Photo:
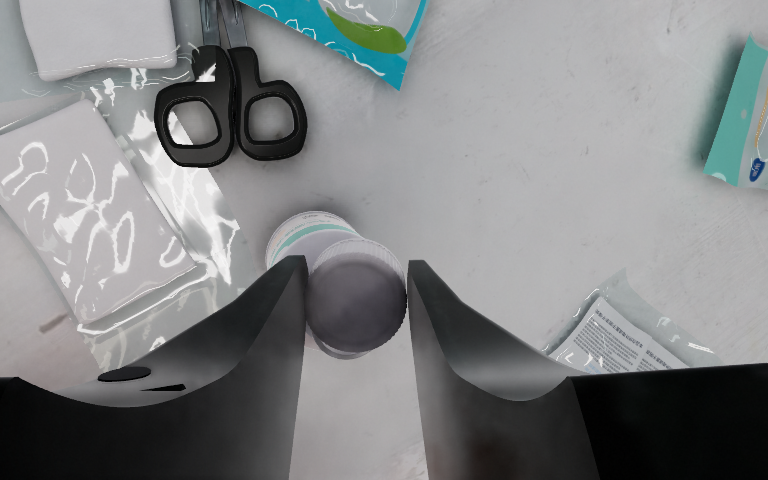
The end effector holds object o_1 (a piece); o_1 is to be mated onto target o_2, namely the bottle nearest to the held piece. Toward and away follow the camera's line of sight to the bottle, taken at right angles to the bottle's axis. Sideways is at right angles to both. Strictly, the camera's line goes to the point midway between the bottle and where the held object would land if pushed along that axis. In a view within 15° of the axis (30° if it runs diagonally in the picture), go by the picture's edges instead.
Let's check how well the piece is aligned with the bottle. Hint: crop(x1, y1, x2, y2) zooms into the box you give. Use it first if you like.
crop(200, 180, 450, 430)
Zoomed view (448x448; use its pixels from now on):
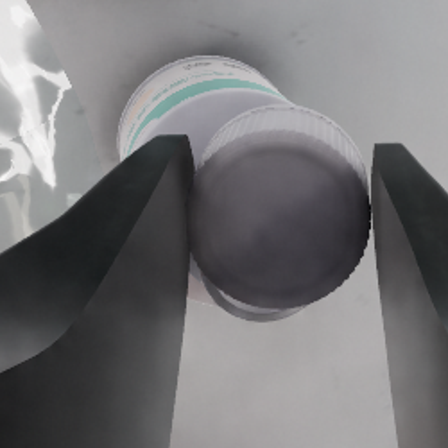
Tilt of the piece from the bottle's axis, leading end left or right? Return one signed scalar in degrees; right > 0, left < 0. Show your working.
Leading end at [281, 188]
20 mm back along its center line: [277, 222]
If it were straight, that would be at [306, 223]
The difference has a component of 24.9 px left
At about 6.95 px/mm, that's 24.9 / 6.95 = 3.6 mm
Its back end leans asin(3.6 / 20) = 10° that way, so its leading end points right
Final answer: 10
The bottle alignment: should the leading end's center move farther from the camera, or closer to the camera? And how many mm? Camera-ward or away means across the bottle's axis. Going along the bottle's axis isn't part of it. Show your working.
Leading end at [281, 188], bottle at [267, 258]
Gap along the axis ≈ 3.2 mm
Pushed straight on, it lands at [278, 183]
Its miss has a component of 57.6 px closer to the camera
Scale that way ≈ 5.64 px/mm
Offset = 57.6 / 5.64 = 10.2 mm
Final answer: farther, 10.2 mm
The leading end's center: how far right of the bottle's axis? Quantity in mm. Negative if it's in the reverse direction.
8.0
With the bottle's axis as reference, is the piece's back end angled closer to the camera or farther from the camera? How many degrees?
closer, 7°
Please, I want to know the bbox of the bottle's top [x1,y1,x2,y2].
[199, 192, 333, 321]
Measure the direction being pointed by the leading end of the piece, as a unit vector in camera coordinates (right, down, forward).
[-0.01, -0.17, 0.99]
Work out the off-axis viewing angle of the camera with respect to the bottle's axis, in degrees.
21°
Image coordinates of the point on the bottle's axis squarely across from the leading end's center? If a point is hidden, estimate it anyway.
[270, 264]
